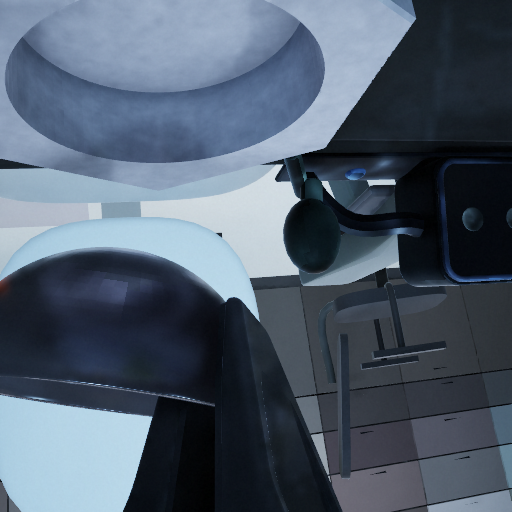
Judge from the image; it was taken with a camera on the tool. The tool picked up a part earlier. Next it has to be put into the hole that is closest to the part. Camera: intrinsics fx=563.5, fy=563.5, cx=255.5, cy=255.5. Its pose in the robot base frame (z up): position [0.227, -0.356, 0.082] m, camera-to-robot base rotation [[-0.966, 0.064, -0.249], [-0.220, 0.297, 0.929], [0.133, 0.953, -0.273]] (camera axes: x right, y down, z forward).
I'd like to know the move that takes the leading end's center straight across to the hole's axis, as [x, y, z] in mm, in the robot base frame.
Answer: [-6.9, -23.0, 0.0]
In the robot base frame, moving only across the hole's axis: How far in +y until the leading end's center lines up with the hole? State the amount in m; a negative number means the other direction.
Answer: -0.0230
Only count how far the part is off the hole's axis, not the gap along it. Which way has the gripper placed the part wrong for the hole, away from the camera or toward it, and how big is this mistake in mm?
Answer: Away from the camera, 22.4 mm.
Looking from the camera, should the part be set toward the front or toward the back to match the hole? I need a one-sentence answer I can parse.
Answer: It should be set toward the front.
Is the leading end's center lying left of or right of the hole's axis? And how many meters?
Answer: left, 0.0088 m
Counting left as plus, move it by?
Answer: -8.8 mm
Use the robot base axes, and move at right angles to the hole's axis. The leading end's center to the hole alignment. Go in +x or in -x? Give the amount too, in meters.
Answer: -x, 0.0069 m
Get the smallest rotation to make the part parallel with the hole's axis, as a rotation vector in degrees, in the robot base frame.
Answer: [-1, -15, 0]
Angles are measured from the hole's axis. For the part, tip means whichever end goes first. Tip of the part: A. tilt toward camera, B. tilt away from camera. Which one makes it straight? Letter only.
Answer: A
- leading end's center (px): [134, 255]
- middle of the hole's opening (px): [172, 95]
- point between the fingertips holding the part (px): [229, 320]
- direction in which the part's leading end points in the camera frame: [0.11, -0.93, 0.35]
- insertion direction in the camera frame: [-0.13, -0.95, 0.27]
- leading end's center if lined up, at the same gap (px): [184, 206]
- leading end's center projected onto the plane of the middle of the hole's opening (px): [126, 162]
